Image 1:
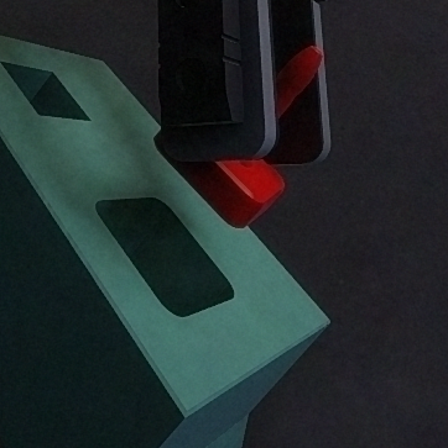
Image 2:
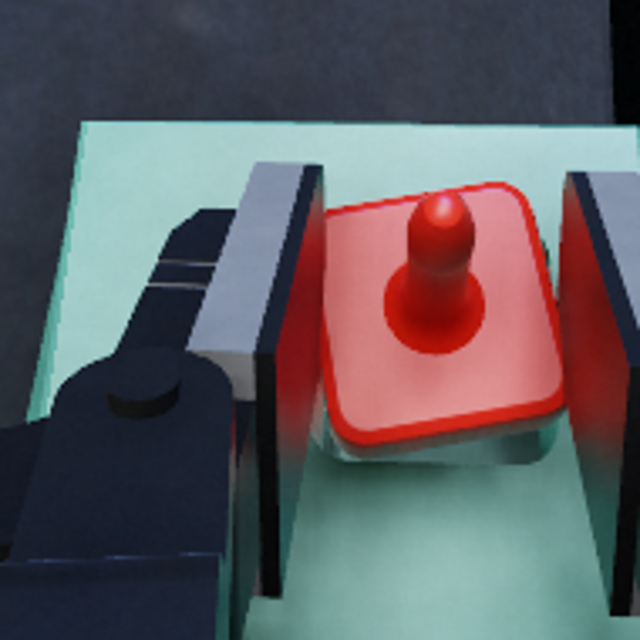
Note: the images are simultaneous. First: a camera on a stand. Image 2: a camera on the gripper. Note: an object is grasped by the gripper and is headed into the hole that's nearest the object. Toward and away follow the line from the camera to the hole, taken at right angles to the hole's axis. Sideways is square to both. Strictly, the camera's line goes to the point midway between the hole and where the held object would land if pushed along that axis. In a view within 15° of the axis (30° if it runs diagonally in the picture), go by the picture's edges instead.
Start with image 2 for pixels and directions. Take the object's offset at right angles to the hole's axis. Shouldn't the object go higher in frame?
Yes
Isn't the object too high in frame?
No
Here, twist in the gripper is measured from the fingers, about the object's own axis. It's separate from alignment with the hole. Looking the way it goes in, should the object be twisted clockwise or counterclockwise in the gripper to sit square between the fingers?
It should be twisted clockwise in the gripper.
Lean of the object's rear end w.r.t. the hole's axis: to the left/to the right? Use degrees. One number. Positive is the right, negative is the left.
1
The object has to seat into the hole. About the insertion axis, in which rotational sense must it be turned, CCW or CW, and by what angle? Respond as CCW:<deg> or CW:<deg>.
CW:11
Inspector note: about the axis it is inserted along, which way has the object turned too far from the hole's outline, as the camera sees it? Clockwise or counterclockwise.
counterclockwise
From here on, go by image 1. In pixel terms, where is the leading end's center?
[210, 176]
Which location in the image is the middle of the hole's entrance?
[166, 249]
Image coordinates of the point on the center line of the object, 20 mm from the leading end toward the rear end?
[268, 108]
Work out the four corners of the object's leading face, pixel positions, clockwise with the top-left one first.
[145, 140], [190, 130], [268, 208], [235, 236]
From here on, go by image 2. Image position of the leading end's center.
[431, 324]
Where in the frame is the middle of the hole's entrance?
[433, 337]
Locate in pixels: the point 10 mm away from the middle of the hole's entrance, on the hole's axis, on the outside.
[434, 316]
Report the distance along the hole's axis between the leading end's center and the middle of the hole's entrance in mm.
18.5 mm
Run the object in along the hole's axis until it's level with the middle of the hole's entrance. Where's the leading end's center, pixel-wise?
[429, 362]
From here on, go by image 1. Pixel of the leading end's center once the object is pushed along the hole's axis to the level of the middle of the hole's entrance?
[159, 238]
